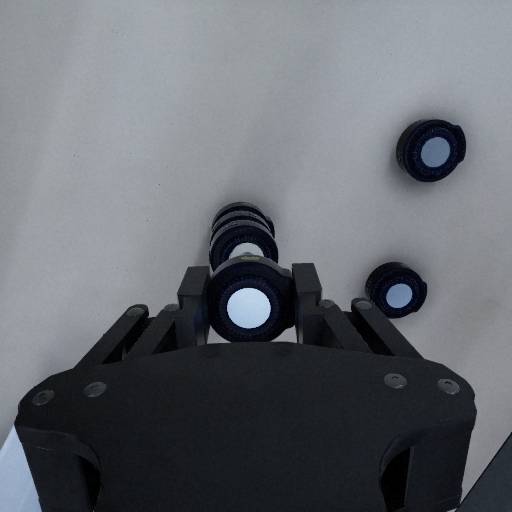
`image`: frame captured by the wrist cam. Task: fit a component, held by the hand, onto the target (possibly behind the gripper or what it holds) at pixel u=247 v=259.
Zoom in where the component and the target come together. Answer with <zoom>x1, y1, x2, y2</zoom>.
<zoom>170, 210, 330, 370</zoom>
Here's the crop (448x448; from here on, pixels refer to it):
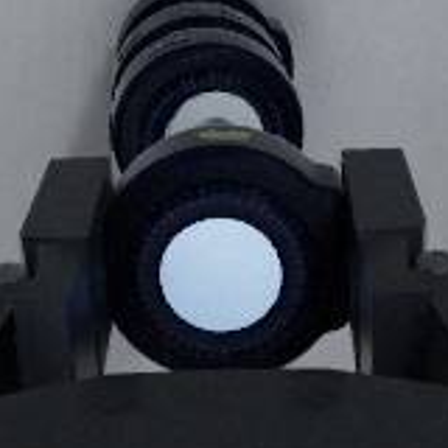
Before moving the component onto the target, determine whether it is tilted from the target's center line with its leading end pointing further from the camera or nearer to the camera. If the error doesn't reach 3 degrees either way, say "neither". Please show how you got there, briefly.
Leading end at (231, 237)
10 mm back along its center line: (229, 267)
If it were straight, that would be at (238, 273)
The difference has a component of 6.7 px nearer to the camera
At about 7.83 px/mm, that's 6.7 / 7.83 = 0.9 mm
Its rear end leans asin(0.9 / 10) = 5° that way, so its leading end points further from the camera
So: Further
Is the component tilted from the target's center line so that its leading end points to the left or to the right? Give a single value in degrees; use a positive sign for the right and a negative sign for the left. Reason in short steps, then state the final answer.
Leading end at (231, 237)
10 mm back along its center line: (229, 267)
If it were straight, that would be at (238, 273)
The difference has a component of 8.0 px to the left
At about 8.69 px/mm, that's 8.0 / 8.69 = 0.9 mm
Its rear end leans asin(0.9 / 10) = 5° that way, so its leading end points to the right
So: 5
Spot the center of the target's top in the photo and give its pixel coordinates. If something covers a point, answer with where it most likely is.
(216, 139)
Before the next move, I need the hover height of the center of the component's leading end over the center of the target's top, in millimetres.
35.3 mm
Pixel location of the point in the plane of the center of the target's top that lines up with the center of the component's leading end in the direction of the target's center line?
(210, 138)
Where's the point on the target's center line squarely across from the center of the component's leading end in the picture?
(237, 238)
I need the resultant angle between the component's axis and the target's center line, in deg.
7 degrees
